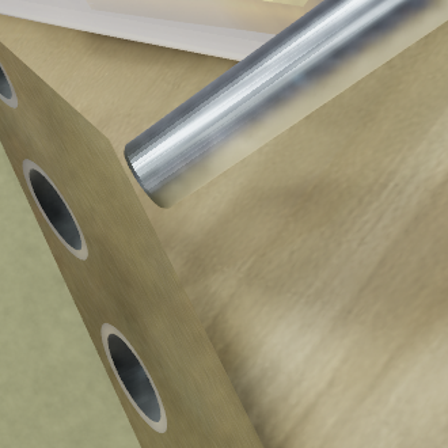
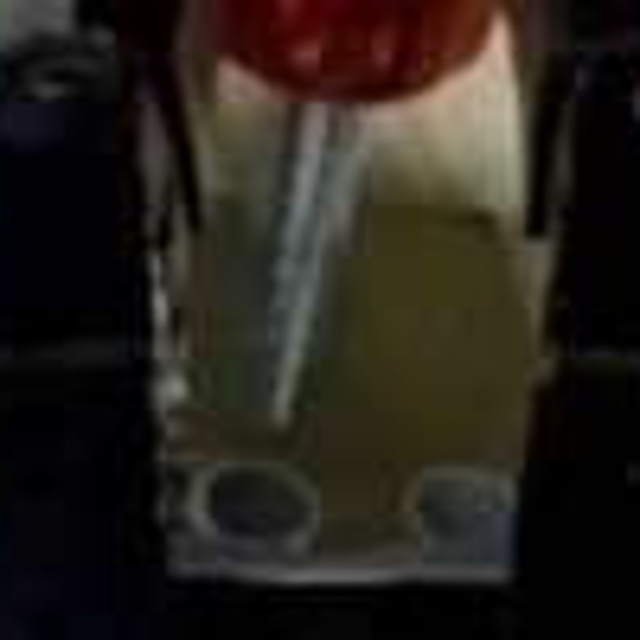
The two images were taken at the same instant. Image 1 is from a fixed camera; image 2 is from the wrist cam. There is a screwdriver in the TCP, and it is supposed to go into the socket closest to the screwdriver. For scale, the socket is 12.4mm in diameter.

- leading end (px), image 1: (144, 178)
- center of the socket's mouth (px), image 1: (55, 209)
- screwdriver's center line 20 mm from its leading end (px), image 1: (279, 83)
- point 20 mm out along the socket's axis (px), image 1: (191, 123)
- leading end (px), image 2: (263, 396)
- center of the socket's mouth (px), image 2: (256, 505)
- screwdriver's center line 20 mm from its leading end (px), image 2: (288, 265)
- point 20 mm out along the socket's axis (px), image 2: (283, 375)
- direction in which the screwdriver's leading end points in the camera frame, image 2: [-0.11, 0.68, 0.72]
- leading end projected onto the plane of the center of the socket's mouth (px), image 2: (249, 464)
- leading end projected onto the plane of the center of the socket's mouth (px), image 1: (75, 221)

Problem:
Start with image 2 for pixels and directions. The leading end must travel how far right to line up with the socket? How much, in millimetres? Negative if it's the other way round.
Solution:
1.7

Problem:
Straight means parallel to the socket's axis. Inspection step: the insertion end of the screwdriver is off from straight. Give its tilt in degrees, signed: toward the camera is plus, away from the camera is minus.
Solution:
-4°

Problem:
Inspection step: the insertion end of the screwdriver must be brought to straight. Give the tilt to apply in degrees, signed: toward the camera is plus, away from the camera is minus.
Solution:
4°

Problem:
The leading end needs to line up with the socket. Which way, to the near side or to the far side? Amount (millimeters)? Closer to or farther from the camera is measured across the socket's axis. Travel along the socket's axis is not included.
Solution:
6.5 mm to the near side

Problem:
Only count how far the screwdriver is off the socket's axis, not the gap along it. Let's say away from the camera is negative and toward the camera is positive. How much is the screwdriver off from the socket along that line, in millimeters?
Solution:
-6.5 mm

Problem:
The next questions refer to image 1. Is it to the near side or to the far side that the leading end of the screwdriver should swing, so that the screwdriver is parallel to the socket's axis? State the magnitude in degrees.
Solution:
3° to the near side
